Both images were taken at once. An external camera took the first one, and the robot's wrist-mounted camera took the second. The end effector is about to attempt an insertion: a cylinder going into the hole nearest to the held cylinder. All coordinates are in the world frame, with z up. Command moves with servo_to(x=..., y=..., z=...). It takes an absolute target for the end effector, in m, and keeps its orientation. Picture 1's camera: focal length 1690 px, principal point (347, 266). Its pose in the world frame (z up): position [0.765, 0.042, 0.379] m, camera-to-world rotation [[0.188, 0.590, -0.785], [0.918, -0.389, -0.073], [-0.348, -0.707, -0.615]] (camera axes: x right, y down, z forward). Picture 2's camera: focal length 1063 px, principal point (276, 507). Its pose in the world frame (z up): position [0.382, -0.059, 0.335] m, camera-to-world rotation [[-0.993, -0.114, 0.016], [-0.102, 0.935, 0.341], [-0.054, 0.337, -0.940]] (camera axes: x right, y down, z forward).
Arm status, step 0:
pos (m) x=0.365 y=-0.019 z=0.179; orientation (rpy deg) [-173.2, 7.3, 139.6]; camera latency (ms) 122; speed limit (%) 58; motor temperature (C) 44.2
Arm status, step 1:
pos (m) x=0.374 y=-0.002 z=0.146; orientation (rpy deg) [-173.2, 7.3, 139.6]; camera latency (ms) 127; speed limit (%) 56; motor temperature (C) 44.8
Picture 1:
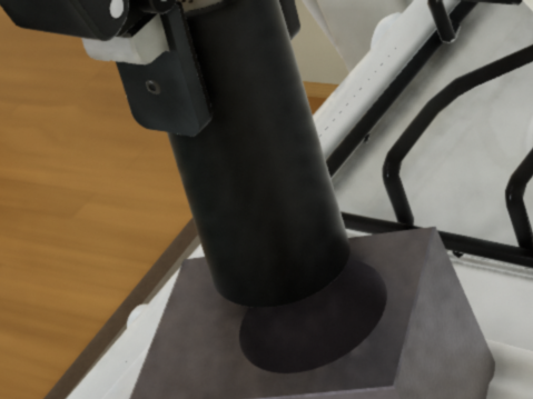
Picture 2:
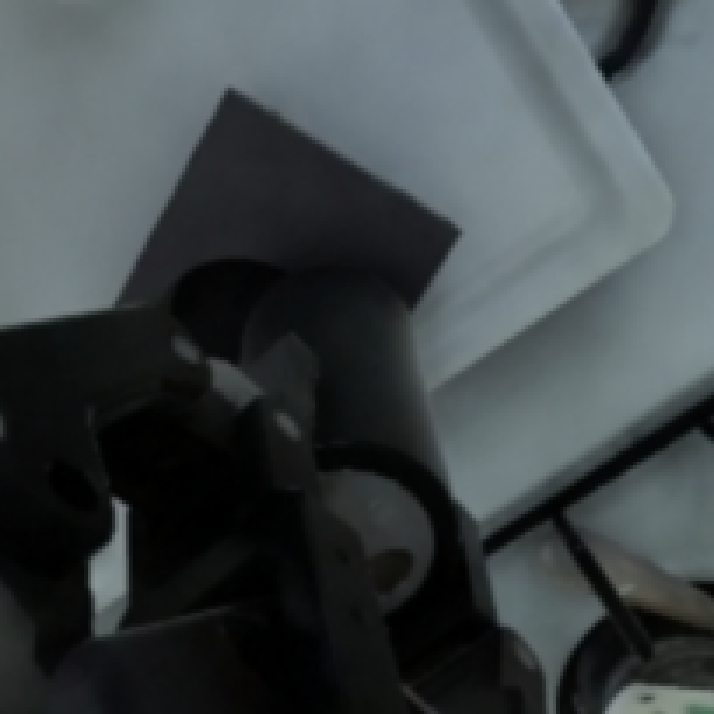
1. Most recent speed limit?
56%

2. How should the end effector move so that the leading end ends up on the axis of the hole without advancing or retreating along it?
servo_to(x=0.396, y=0.002, z=0.146)

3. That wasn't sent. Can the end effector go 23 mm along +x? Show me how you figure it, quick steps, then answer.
Now at x=0.374 y=-0.002 z=0.146
Move by x=0.023 y=0.000 z=0.000
x: 0.374 + 0.023 = 0.397
y: -0.002 + 0.000 = -0.002
z: 0.146 + 0.000 = 0.146
Answer: servo_to(x=0.397, y=-0.002, z=0.146)
